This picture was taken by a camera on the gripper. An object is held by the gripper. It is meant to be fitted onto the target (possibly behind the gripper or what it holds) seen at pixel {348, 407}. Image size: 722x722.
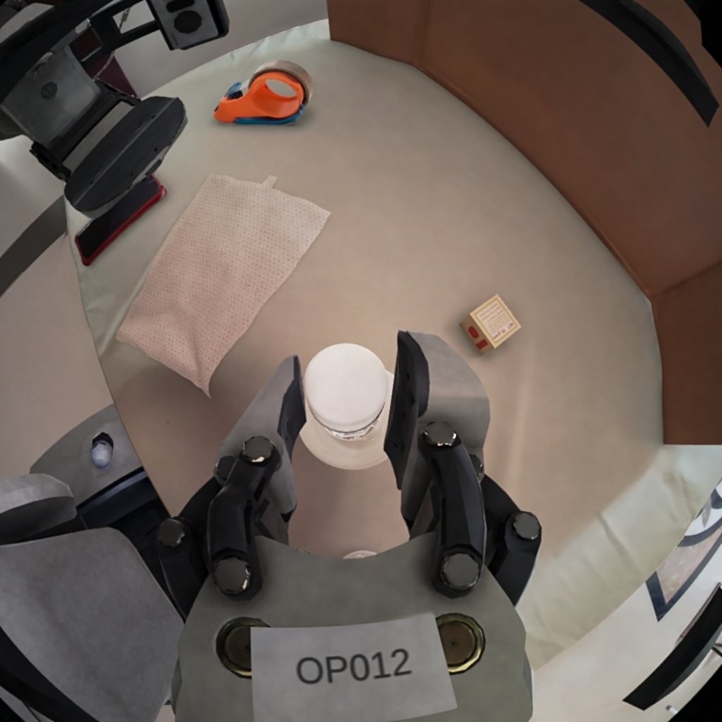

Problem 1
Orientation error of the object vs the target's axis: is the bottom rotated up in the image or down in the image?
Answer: Down
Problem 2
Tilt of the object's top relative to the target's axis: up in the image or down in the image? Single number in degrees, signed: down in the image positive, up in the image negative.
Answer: -8
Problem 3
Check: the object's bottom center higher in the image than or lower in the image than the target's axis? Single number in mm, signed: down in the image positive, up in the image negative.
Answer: -5.2
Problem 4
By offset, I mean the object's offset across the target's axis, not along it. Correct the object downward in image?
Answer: Yes
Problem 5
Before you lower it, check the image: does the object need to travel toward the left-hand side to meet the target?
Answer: No
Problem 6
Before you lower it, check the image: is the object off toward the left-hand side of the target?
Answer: Yes
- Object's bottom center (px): [346, 394]
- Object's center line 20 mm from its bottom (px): [345, 382]
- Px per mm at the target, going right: 2.3
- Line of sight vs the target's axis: 3°
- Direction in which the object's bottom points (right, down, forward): [-0.02, 0.30, 0.95]
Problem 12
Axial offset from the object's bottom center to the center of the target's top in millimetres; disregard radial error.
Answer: Can't tell exactly when looking along the axis: probably 0 to 12 mm. A side view would settle it.
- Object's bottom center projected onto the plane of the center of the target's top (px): [346, 395]
